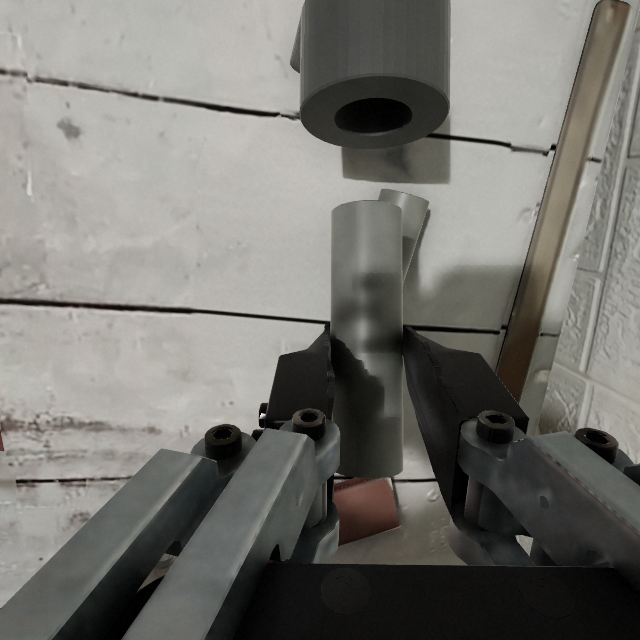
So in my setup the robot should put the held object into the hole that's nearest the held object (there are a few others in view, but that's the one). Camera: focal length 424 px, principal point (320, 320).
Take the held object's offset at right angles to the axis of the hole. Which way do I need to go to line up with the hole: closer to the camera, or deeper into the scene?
Closer to the camera.
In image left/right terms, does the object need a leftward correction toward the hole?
No
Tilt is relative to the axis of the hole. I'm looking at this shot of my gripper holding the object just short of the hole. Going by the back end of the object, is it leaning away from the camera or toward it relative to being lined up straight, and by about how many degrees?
Toward the camera, 3°
